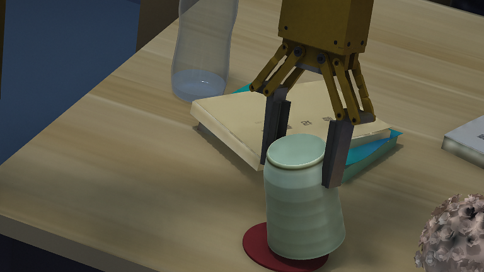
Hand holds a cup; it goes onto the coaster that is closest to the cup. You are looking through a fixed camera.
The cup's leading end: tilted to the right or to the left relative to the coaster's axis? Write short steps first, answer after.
Leading end at (306, 236)
50 mm back along its center line: (302, 197)
If it were straight, that would be at (313, 196)
The difference has a component of 10.1 px to the left
At about 0.97 px/mm, that's 10.1 / 0.97 = 10.4 mm
Its upper end leans asin(10.4 / 50) = 12° that way, so its leading end points to the right
=> Right
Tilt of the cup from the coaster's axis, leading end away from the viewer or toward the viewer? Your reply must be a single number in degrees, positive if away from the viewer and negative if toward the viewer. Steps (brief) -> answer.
If it were straight, the cup would be seen about 57° from end-on
It's seen about 53° from end-on
Its upper end leans 57 - 53 = 4° toward the viewer, so its leading end points away from the viewer
=> +4
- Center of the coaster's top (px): (285, 245)
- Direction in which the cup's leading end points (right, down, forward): [0.09, 0.84, 0.54]
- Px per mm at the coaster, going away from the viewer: 0.5
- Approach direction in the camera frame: [-0.12, 0.86, 0.50]
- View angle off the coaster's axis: 57°
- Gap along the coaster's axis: 14.2 mm
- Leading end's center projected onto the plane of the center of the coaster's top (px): (304, 247)
